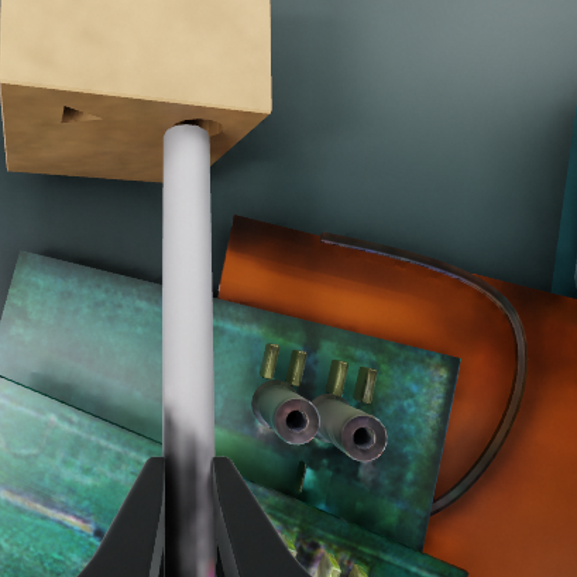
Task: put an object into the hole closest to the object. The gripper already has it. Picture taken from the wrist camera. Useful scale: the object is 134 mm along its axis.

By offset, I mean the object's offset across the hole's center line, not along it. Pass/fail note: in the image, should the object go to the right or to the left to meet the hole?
To the right
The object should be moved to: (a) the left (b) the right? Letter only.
b
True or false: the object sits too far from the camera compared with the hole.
False
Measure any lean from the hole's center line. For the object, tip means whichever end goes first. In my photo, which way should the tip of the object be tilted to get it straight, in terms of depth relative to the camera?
Toward the camera
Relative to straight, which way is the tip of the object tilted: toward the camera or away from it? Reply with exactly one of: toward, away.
away
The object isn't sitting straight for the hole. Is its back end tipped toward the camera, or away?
Toward
